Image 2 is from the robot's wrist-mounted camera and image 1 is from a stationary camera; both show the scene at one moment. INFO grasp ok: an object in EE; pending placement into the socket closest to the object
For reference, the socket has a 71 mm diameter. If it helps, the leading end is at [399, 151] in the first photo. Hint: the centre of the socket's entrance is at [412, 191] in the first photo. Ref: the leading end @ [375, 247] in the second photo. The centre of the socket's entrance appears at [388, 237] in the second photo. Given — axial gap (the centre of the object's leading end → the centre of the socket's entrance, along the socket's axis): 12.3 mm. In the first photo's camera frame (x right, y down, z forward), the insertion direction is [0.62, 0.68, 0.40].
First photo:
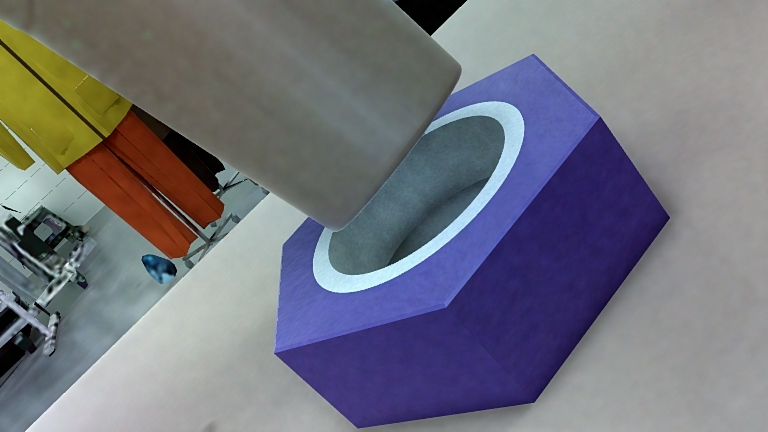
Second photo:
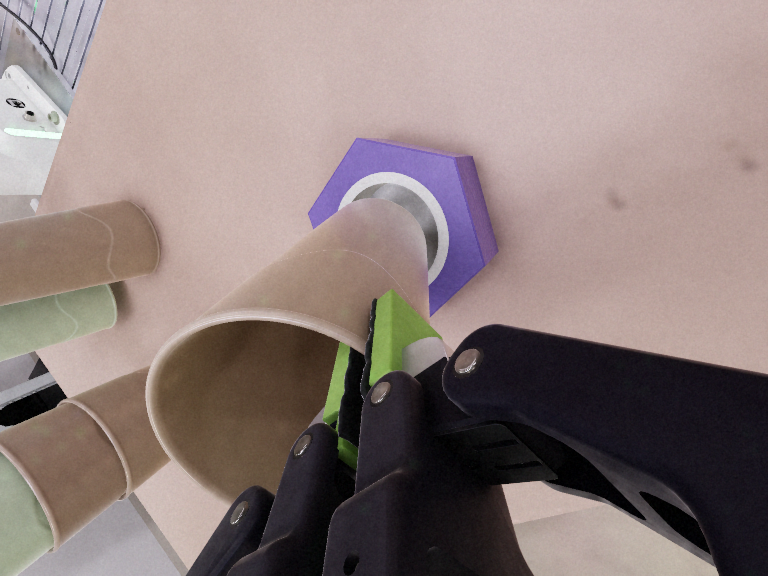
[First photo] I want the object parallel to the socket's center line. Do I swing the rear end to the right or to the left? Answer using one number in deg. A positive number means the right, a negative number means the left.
+11
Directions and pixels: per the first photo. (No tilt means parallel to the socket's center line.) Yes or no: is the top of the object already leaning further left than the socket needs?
yes
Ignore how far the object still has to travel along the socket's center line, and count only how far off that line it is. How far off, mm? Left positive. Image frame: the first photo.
-5.1 mm
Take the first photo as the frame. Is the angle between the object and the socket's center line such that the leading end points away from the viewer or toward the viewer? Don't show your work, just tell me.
toward
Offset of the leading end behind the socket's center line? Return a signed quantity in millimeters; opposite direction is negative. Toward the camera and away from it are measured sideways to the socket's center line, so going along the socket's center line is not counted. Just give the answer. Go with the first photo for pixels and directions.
+2.6
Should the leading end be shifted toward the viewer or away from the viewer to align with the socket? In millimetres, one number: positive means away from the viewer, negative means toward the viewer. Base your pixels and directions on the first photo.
-2.6
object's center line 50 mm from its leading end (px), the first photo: [273, 53]
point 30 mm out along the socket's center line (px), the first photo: [353, 124]
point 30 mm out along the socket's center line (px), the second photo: [366, 246]
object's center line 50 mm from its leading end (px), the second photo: [360, 281]
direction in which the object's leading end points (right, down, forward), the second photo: [0.15, -0.45, 0.88]
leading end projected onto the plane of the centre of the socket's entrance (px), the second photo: [384, 243]
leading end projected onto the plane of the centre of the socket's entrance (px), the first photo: [421, 178]
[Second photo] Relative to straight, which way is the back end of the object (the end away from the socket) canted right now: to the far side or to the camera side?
Camera side
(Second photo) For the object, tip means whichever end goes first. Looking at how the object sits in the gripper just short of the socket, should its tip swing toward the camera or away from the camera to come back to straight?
Its tip should swing 13° toward the camera.
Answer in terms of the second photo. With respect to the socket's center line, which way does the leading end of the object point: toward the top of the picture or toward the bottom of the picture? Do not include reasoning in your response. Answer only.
up
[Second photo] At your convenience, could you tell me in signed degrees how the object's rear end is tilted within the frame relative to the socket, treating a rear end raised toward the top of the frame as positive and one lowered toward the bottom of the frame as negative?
-15°
